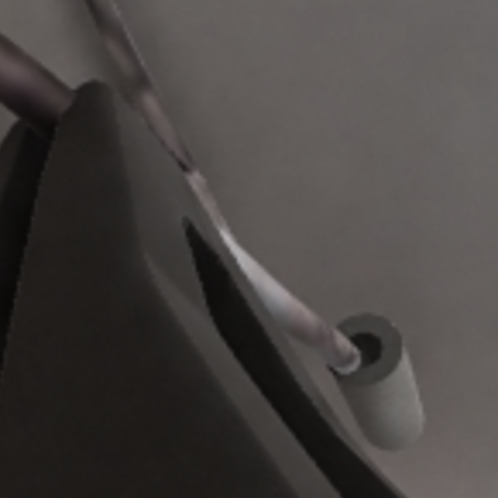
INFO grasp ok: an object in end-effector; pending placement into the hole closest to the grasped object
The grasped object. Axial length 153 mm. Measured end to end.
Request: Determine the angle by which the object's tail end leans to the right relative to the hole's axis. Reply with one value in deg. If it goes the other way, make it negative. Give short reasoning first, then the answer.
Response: Leading end at (346, 359)
50 mm back along its center line: (206, 253)
If it were straight, that would be at (279, 209)
The difference has a component of 84.5 px to the left
At about 8.89 px/mm, that's 84.5 / 8.89 = 9.5 mm
Its tail end leans asin(9.5 / 50) = 11° that way, so its leading end points to the right
Answer: -11
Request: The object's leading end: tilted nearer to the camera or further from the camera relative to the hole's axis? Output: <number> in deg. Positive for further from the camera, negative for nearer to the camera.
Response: 2
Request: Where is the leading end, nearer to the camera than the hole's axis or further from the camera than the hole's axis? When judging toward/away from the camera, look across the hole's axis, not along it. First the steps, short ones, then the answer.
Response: Leading end at (346, 359), hole at (363, 349)
Gap along the axis ≈ 4.0 mm
Pushed straight in, it lands at (349, 367)
Its miss has a component of 11.7 px nearer to the camera
Scale that way ≈ 5.63 px/mm
Offset = 11.7 / 5.63 = 2.1 mm
Answer: nearer
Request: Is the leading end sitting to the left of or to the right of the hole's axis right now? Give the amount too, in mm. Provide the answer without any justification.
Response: 3.2 mm left
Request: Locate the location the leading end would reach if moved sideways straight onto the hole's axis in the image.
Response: (360, 340)
